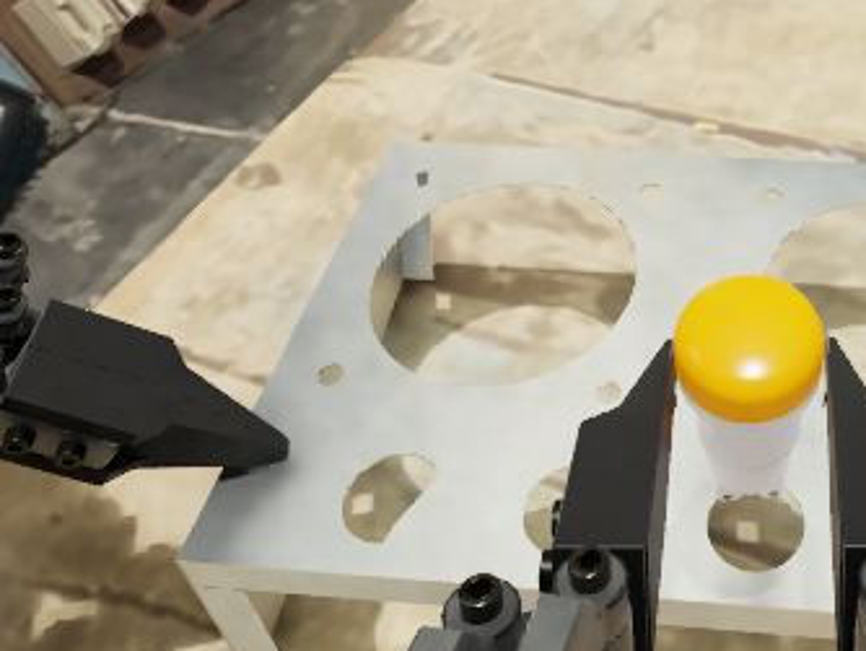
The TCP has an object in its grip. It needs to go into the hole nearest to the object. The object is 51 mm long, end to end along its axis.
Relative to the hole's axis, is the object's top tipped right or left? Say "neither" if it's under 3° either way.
neither
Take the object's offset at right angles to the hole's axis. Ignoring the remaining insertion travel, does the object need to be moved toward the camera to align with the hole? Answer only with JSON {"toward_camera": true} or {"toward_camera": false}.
{"toward_camera": false}
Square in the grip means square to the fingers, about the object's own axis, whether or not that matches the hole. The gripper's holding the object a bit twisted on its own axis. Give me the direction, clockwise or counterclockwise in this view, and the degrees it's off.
Counterclockwise, 5°
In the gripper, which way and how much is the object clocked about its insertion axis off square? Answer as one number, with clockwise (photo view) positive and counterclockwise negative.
-5°
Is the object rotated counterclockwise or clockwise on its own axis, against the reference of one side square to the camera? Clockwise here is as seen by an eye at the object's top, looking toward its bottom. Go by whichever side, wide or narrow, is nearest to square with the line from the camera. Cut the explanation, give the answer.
counterclockwise
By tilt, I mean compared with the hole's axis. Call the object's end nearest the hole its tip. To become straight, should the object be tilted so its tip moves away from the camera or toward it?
It should be tilted so its tip moves toward the camera.
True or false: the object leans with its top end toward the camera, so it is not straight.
True
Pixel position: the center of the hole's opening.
(755, 523)
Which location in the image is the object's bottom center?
(748, 475)
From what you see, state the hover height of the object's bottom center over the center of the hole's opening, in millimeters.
21.9 mm
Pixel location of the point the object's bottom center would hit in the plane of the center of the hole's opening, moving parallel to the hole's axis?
(748, 535)
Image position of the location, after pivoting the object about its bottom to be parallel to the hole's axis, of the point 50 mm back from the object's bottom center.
(746, 313)
